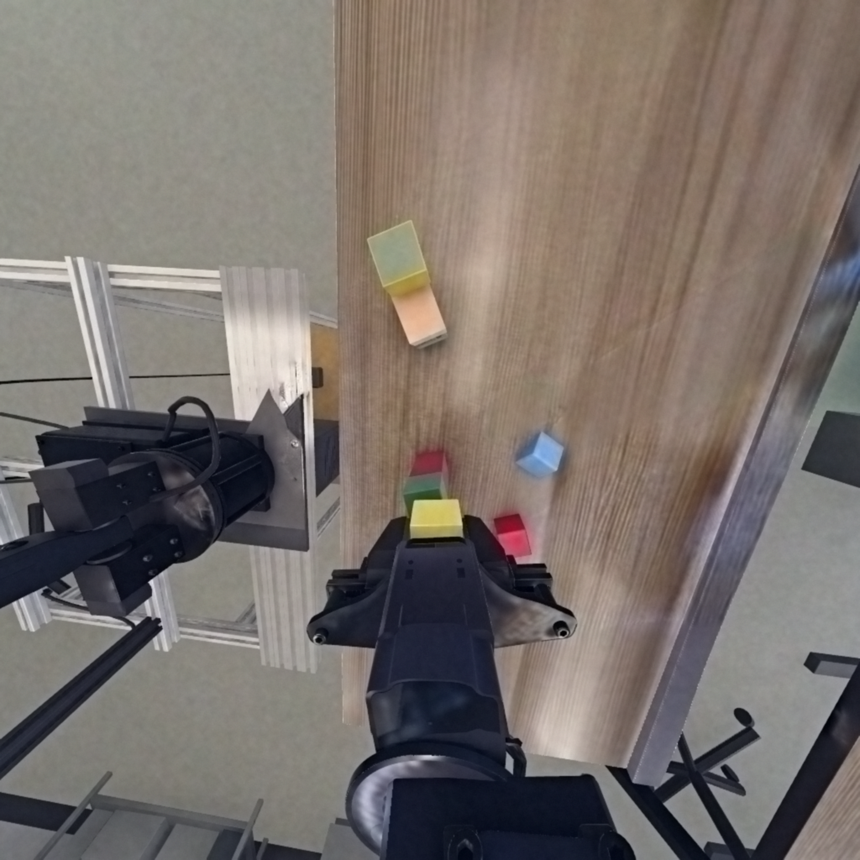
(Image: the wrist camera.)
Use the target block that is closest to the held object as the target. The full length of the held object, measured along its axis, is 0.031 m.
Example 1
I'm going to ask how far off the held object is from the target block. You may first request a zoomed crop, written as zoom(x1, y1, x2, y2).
zoom(370, 450, 490, 570)
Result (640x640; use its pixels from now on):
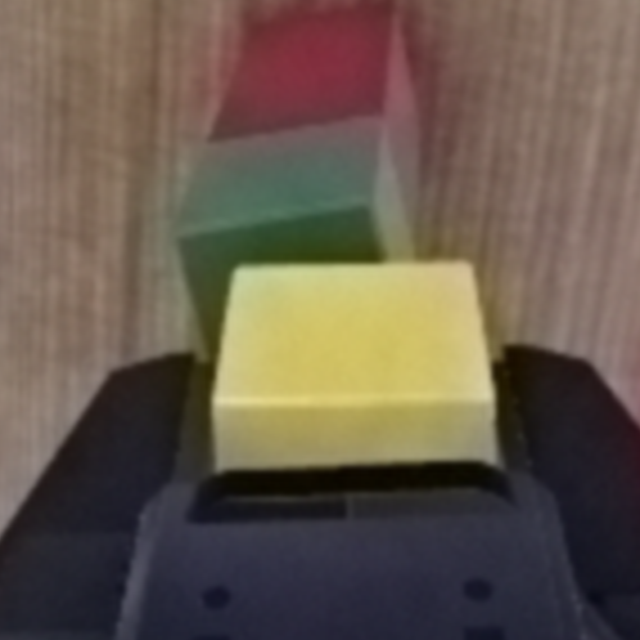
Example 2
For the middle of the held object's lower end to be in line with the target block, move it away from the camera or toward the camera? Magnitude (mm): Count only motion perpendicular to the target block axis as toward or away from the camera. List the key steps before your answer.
Leading end at (355, 369), target block at (292, 307)
Gap along the axis ≈ 23.9 mm
Pushed straight on, it lands at (365, 274)
Its miss has a component of 44.3 px toward the camera
Scale that way ≈ 6.41 px/mm
Offset = 44.3 / 6.41 = 6.9 mm
Answer: Away, 6.9 mm
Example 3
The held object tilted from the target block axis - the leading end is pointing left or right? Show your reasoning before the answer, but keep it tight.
Leading end at (355, 369)
10 mm back along its center line: (356, 414)
If it were straight, that would be at (350, 416)
The difference has a component of 5.1 px right
At about 8.6 px/mm, that's 5.1 / 8.6 = 0.6 mm
Its rear end leans asin(0.6 / 10) = 3° that way, so its leading end points left
Answer: Left
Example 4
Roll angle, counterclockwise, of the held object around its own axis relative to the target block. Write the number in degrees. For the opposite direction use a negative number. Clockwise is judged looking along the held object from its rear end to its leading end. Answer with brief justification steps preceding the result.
Across its leading end, its midline runs from (239, 371) to (472, 366)
Matched to the target block, that would run from (242, 391) to (470, 347)
So it's rolled about 11° clockwise
Answer: -11
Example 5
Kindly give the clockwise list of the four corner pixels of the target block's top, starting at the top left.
(166, 230), (373, 195), (417, 382), (216, 413)
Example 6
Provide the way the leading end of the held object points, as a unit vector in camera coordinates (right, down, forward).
[0.02, -0.21, 0.98]
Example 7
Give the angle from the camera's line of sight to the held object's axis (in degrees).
30 degrees
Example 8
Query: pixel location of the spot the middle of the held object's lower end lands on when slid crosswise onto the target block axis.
(273, 405)
